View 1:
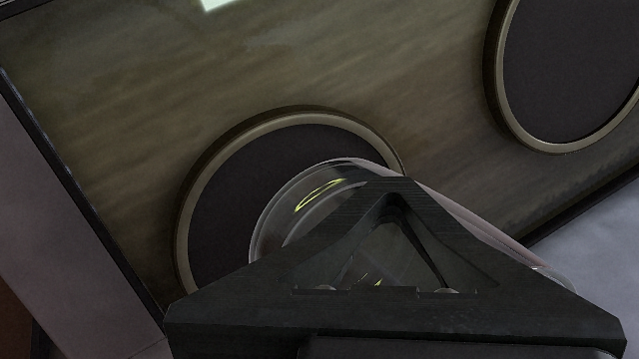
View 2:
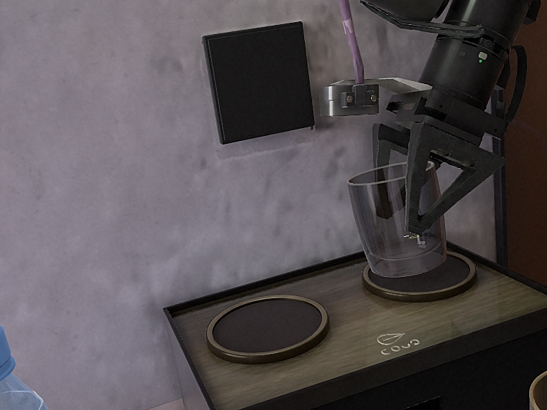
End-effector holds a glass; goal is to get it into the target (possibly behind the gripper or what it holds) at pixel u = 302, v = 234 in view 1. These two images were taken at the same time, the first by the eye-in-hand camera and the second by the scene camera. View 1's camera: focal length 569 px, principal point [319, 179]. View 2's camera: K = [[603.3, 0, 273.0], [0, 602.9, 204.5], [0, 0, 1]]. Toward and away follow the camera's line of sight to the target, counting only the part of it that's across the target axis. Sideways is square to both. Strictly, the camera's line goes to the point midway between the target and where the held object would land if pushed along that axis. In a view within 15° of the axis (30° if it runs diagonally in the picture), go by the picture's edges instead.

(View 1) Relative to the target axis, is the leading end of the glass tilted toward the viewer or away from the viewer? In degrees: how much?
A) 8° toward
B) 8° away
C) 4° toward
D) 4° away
A
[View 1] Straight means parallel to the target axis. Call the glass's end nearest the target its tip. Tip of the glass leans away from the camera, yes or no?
No
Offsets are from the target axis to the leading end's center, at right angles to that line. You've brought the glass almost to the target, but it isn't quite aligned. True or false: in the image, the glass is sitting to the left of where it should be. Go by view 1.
False
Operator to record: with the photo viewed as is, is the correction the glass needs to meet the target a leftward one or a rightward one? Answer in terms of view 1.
Leftward
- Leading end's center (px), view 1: [327, 235]
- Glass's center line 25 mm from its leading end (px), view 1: [365, 273]
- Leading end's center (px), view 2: [408, 263]
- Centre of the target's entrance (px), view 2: [417, 269]
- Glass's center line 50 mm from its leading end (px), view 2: [396, 206]
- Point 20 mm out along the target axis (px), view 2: [416, 247]
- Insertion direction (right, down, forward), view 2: [0.14, 0.95, 0.29]
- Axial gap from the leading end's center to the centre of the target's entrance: 6 mm
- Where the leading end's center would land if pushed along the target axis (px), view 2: [409, 270]
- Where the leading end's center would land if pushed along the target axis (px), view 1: [320, 228]
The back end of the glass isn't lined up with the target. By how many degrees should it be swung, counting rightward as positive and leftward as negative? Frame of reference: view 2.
+7°
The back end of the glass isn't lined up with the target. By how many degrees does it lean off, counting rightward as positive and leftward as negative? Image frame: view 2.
-7°
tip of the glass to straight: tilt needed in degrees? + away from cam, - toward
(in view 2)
+5°
